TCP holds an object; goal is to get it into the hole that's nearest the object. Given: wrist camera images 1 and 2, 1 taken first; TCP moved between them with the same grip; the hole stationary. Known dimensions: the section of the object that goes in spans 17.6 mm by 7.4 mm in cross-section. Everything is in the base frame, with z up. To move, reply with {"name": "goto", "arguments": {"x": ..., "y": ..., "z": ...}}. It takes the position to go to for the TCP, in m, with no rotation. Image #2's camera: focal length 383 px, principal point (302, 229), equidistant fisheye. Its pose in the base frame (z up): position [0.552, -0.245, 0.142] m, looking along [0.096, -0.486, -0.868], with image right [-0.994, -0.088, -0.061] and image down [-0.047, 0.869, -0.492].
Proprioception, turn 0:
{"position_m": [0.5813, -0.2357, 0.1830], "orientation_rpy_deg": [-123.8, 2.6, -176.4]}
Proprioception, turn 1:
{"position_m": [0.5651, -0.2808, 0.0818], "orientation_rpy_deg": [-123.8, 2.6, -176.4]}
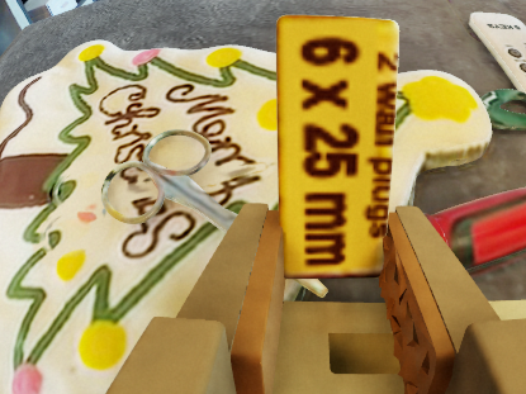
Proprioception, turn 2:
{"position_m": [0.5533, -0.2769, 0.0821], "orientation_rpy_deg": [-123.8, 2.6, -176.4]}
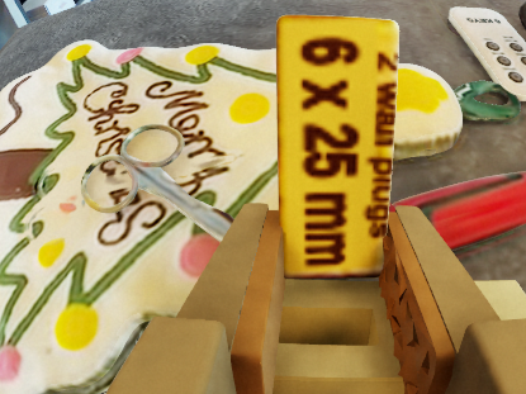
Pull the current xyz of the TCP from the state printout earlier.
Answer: [0.5533, -0.2769, 0.0821]
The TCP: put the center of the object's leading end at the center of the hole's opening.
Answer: {"name": "goto", "arguments": {"x": 0.5547, "y": -0.2657, "z": 0.0859}}
